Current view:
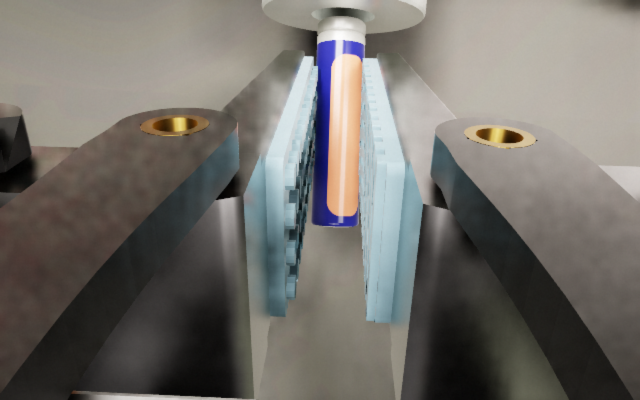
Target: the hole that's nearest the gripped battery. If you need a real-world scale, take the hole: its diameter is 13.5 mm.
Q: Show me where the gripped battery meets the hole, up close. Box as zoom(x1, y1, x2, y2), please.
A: zoom(210, 0, 440, 230)
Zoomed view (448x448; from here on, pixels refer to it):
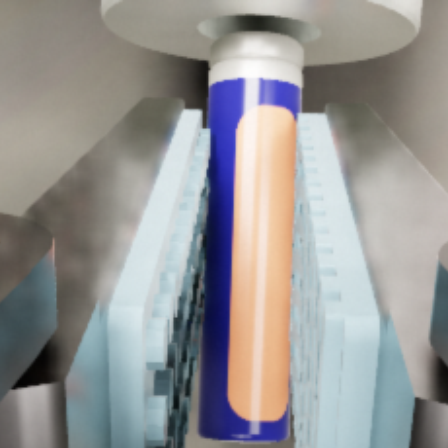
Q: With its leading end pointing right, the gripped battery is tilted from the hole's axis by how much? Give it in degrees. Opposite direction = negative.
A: -1
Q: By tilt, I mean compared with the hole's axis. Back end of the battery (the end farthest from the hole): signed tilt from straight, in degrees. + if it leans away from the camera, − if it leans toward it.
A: -4°
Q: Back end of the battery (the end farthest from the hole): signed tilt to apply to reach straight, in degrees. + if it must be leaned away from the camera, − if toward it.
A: 4°
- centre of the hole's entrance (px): (259, 31)
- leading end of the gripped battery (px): (256, 35)
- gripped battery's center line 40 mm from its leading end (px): (244, 399)
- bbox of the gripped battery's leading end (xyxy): [211, 20, 302, 49]
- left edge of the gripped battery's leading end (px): (210, 34)
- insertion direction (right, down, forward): [0.05, -0.99, -0.10]
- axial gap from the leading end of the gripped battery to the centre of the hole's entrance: 0.5 mm
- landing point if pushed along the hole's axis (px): (257, 31)
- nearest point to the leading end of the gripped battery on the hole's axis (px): (258, 35)
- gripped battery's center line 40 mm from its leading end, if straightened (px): (236, 397)
